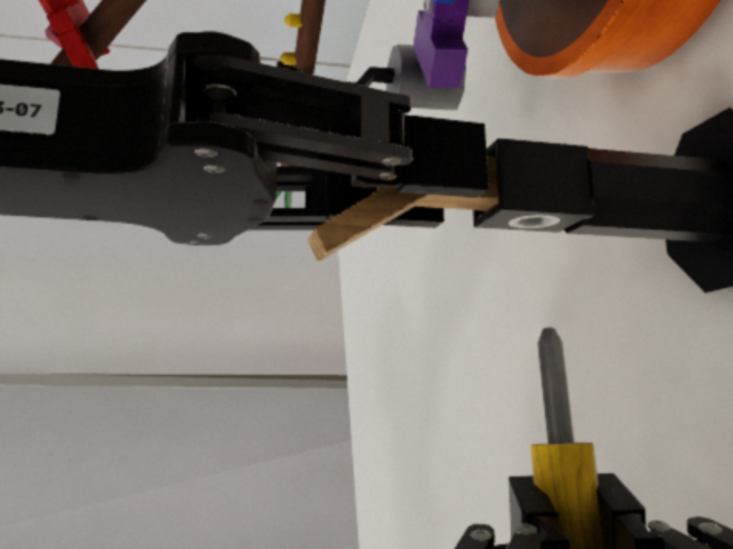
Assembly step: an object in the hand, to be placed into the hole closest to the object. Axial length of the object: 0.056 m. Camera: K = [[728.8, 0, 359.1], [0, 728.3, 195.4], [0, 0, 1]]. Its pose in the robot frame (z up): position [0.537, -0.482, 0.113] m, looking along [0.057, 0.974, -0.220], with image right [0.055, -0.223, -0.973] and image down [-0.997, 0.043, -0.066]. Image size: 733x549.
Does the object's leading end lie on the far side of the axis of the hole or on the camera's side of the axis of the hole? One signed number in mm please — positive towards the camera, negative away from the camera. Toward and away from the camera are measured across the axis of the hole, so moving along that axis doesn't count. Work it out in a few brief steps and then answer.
Leading end at (548, 327), hole at (534, 221)
Gap along the axis ≈ 29.9 mm
Pushed straight in, it lands at (540, 215)
Its miss has a component of 5.5 px towards the camera
Scale that way ≈ 0.92 px/mm
Offset = 5.5 / 0.92 = 6.0 mm
=> 6.0
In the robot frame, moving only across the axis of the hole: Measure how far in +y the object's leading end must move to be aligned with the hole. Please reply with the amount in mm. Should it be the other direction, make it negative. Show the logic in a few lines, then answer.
Move right ≈ -1.7 mm, along [0.11, -0.45, -0.89]
Move away from the camera ≈ 6.0 mm, along [-0.21, 0.86, -0.46]
y: -1.7 × -0.45 + 6.0 × 0.86 = 5.9 mm
=> 5.9
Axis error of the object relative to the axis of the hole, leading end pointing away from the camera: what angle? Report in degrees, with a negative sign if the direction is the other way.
0
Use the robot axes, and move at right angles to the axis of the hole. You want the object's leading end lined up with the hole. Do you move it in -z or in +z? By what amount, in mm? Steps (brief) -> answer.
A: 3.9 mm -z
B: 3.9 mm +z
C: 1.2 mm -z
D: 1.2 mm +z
Move right ≈ -1.7 mm, along [0.11, -0.45, -0.89]
Move away from the camera ≈ 6.0 mm, along [-0.21, 0.86, -0.46]
z: -1.7 × -0.89 + 6.0 × -0.46 = -1.2 mm
=> C
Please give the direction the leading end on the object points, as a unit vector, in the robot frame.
[0.97, 0.26, 0.03]
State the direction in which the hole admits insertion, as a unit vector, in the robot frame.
[0.97, 0.24, 0.00]
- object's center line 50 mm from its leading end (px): (572, 540)
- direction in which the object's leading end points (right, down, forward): [-0.03, -0.95, 0.30]
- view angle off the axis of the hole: 76°
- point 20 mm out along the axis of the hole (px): (539, 293)
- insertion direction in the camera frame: [0.00, -0.96, 0.29]
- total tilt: 2°
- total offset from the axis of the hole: 6.2 mm
